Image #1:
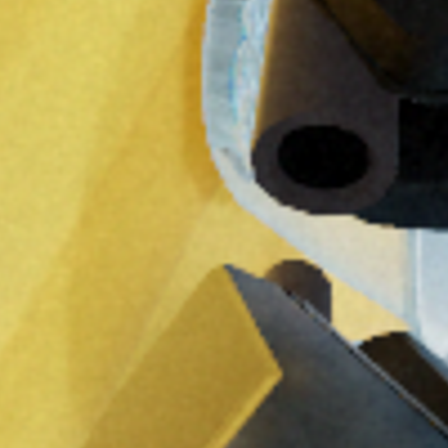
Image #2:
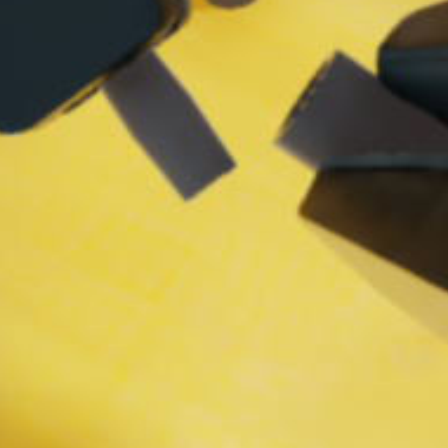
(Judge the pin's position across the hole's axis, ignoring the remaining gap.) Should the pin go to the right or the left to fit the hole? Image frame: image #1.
It should go to the right.
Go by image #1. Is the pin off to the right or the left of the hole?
It's off to the left.
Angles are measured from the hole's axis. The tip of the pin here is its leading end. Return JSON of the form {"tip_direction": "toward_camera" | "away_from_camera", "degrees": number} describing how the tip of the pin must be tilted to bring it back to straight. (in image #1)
{"tip_direction": "toward_camera", "degrees": 20}
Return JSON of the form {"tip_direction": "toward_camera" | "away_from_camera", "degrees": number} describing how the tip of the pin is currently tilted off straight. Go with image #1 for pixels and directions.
{"tip_direction": "away_from_camera", "degrees": 20}
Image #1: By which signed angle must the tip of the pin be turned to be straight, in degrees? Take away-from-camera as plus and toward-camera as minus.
-20°
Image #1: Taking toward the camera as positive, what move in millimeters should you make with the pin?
9 mm
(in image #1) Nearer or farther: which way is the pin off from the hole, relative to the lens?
Farther
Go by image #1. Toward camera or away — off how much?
9 mm away from the camera.
